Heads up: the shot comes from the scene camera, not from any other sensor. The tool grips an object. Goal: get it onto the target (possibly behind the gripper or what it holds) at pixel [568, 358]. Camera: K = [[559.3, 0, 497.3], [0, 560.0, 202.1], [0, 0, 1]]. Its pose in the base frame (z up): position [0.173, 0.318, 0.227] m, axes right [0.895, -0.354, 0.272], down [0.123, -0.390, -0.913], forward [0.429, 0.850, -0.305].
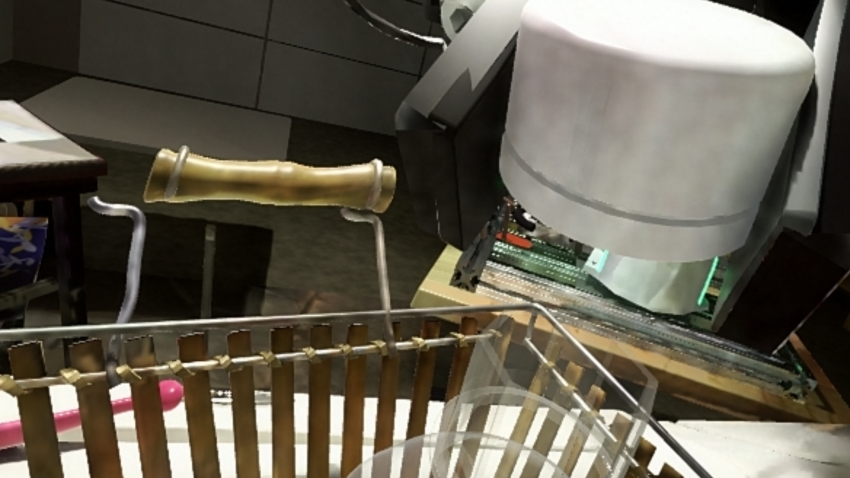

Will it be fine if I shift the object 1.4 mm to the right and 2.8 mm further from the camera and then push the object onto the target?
No. Tilt the object's top 5 degrees to the right and 17 degrees further from the camera, pivoting on its bottom. Then make that move, and push it straight on.
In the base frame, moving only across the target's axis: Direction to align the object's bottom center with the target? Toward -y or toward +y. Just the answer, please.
+y
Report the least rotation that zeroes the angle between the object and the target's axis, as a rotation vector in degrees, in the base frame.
[-10, 14, 0]
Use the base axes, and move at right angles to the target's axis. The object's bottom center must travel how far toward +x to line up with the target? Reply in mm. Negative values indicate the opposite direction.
2.8
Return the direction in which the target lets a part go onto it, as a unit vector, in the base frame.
[0.00, 0.00, -1.00]
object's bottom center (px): (622, 180)
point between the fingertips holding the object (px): (583, 253)
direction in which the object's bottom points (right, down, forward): [-0.10, 0.84, 0.54]
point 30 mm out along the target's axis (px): (643, 159)
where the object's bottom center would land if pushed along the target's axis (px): (555, 364)
